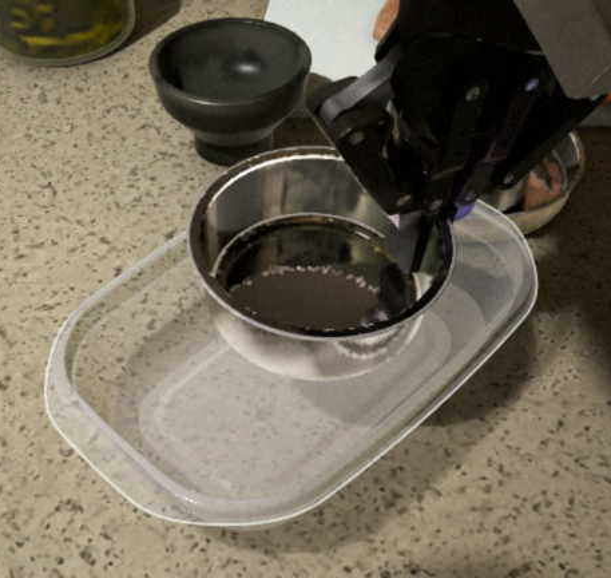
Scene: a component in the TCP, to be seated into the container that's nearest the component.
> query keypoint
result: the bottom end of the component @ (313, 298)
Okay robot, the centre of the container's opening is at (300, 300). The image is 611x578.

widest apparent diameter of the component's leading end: 201 px
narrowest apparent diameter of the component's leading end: 154 px
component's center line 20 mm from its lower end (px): (316, 269)
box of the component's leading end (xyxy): [213, 225, 414, 381]
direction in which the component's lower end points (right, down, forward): [0.00, 0.63, 0.77]
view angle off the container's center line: 45°
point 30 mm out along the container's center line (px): (301, 252)
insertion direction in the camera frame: [0.04, 0.71, 0.70]
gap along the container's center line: 8.2 mm
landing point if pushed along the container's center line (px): (312, 310)
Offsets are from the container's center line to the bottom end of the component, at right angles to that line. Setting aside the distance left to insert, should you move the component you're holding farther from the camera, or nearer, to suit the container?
Farther
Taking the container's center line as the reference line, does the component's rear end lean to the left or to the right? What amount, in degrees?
3° right
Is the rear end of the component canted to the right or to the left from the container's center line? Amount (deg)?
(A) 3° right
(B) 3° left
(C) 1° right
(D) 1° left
A
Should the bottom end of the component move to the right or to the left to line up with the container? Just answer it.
left
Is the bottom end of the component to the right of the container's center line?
yes
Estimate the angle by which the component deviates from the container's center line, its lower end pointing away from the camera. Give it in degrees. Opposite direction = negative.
+6
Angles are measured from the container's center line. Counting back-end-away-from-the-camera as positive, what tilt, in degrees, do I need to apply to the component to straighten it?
6 degrees
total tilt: 7°
